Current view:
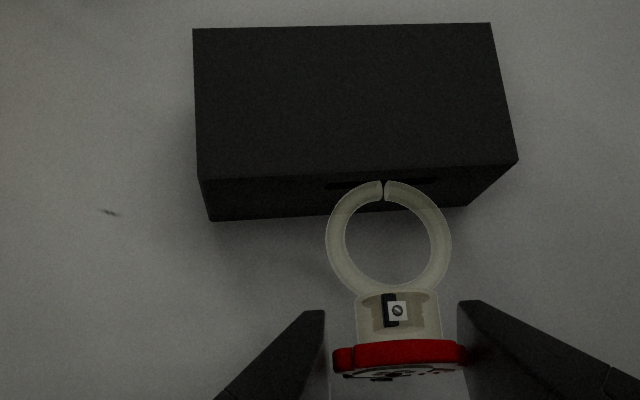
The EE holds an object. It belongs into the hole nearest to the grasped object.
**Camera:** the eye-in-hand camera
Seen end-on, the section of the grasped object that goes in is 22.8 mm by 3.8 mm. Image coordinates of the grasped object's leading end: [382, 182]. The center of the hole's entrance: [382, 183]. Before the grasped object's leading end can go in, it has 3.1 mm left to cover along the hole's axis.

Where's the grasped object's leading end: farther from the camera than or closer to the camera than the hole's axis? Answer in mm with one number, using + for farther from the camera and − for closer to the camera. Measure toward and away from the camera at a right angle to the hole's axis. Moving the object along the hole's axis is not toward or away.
-9.8

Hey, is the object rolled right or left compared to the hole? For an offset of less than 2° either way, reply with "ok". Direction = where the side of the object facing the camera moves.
Right

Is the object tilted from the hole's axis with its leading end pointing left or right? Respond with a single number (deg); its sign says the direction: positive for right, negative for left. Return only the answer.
+1

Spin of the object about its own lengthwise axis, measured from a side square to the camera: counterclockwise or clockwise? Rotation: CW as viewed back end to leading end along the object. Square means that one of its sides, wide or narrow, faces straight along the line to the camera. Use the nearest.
Clockwise

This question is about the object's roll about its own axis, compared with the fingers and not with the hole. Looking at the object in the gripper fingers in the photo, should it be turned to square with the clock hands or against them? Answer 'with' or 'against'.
against

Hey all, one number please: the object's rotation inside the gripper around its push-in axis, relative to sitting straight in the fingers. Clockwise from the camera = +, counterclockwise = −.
12°

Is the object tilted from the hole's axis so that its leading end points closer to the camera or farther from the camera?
Farther

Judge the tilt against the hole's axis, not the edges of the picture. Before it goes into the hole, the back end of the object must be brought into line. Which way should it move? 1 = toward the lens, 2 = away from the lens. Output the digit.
2
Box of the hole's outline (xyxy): [324, 176, 440, 190]
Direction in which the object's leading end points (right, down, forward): [-0.07, -0.93, 0.36]
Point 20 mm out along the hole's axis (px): [395, 280]
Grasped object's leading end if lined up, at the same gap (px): [384, 197]
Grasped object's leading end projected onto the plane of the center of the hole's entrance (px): [380, 167]
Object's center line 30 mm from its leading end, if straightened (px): [404, 347]
